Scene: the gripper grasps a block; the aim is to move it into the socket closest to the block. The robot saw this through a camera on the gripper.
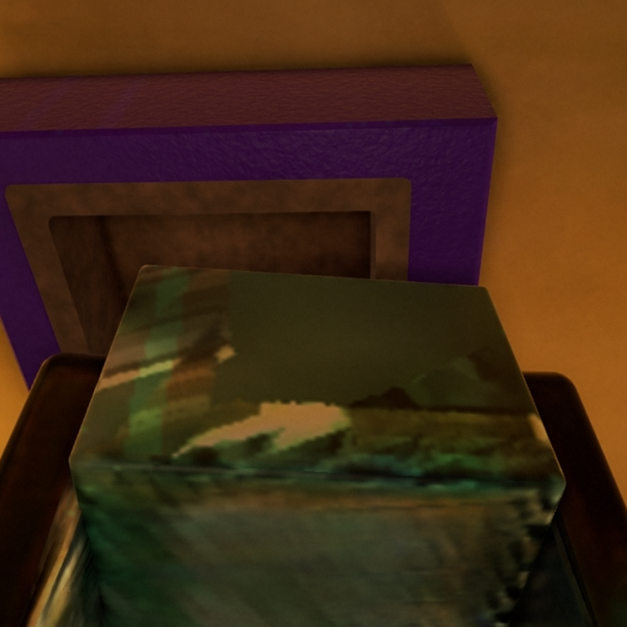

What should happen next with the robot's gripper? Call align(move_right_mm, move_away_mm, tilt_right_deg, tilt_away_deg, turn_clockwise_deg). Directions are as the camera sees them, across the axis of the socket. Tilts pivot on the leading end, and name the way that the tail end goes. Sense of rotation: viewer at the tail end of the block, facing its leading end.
align(-11.3, 8.0, -1, 1, -6)
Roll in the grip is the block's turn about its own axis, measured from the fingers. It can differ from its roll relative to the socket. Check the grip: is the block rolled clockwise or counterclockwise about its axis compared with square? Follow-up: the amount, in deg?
0°
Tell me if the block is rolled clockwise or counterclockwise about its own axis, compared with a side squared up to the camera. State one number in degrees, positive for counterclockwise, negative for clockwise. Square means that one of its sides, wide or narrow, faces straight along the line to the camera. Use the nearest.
-3
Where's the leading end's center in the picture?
(306,404)
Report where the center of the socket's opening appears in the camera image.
(229,346)
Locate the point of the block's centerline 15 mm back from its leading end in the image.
(305,504)
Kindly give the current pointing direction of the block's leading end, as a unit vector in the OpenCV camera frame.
[-0.01, -0.57, 0.82]
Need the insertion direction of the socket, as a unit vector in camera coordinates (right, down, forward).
[0.01, -0.59, 0.81]
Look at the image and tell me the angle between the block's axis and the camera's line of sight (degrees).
44
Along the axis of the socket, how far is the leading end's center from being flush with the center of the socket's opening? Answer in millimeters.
18.4 mm
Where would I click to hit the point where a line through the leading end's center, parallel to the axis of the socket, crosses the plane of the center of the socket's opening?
(310,313)
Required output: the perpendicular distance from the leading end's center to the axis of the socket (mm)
13.8
